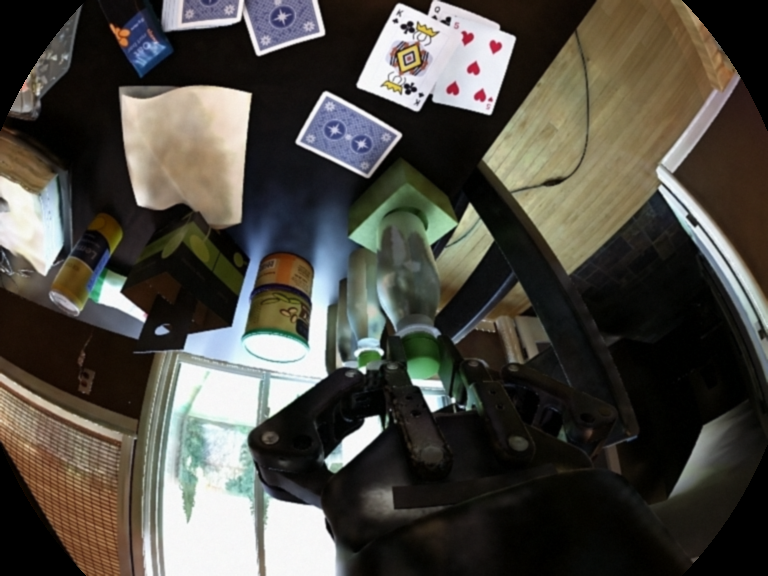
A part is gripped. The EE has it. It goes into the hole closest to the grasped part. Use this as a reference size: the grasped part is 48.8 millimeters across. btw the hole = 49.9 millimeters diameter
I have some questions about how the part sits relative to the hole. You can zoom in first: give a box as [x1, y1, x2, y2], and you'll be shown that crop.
[270, 180, 510, 420]
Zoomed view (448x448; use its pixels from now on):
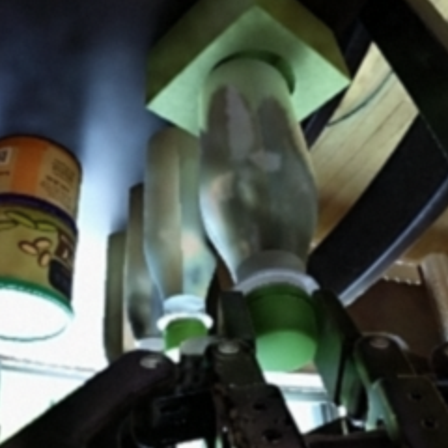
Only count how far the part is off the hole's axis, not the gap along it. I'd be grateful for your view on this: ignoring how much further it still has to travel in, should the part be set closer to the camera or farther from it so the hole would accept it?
closer
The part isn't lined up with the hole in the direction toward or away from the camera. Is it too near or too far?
Too far
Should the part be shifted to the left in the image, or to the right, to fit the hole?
It should be shifted to the right.
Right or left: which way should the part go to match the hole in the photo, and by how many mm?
Right, 4.8 mm
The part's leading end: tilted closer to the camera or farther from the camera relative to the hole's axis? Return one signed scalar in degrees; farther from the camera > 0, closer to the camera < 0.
+14
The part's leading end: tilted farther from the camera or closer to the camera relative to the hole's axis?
farther
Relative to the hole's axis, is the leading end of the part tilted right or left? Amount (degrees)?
0 deg
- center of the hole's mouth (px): [250, 86]
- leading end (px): [244, 99]
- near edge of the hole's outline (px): [244, 50]
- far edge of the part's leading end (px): [251, 137]
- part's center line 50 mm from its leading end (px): [252, 149]
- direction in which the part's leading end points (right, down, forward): [-0.02, -0.62, 0.78]
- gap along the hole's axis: 7.5 mm
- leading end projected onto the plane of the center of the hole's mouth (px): [242, 90]
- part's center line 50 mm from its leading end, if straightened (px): [255, 169]
